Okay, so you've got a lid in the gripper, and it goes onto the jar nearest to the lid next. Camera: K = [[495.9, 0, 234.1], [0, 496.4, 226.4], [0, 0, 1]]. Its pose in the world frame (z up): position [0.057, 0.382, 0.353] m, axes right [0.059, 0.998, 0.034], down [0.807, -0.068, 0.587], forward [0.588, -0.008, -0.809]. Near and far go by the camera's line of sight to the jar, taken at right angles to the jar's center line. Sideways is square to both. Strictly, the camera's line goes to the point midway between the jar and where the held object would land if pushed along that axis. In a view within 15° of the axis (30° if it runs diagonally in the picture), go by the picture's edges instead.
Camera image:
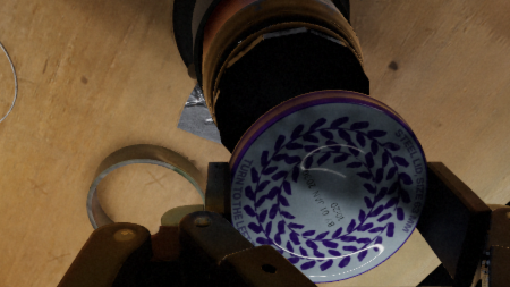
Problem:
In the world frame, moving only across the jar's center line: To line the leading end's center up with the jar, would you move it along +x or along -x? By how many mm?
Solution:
11 mm -x
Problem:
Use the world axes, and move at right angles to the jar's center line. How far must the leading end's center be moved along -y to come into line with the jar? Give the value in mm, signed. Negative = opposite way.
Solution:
+5
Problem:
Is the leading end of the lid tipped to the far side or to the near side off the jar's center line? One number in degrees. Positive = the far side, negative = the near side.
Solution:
+7
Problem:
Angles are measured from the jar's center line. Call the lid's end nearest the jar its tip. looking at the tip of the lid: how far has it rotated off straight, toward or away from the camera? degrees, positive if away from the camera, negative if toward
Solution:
+7°
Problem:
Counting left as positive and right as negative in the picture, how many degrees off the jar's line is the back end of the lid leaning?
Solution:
-3°
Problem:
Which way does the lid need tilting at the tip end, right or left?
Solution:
Right
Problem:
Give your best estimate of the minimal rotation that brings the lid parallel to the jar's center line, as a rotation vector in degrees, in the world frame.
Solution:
[1, 7, 0]
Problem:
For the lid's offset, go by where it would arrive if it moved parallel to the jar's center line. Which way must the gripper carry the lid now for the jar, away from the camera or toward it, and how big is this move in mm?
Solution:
Toward the camera, 12 mm.
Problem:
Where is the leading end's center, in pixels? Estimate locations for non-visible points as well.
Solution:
(323, 190)
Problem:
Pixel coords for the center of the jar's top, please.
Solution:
(293, 112)
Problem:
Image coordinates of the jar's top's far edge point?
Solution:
(313, 175)
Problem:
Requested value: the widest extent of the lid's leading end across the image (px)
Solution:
205
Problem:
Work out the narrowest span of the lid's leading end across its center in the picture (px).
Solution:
179
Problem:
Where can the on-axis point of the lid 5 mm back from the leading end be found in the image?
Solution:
(326, 197)
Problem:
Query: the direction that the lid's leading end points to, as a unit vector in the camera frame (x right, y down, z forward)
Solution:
[-0.04, -0.48, 0.88]
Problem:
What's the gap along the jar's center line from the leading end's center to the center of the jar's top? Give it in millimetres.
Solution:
40 mm
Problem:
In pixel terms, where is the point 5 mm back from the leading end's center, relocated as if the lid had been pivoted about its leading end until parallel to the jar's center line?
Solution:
(326, 198)
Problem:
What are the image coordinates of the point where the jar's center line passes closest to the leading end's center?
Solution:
(309, 162)
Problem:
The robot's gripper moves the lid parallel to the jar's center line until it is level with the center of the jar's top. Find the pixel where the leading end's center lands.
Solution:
(305, 137)
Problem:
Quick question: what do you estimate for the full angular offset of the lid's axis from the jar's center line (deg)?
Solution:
7
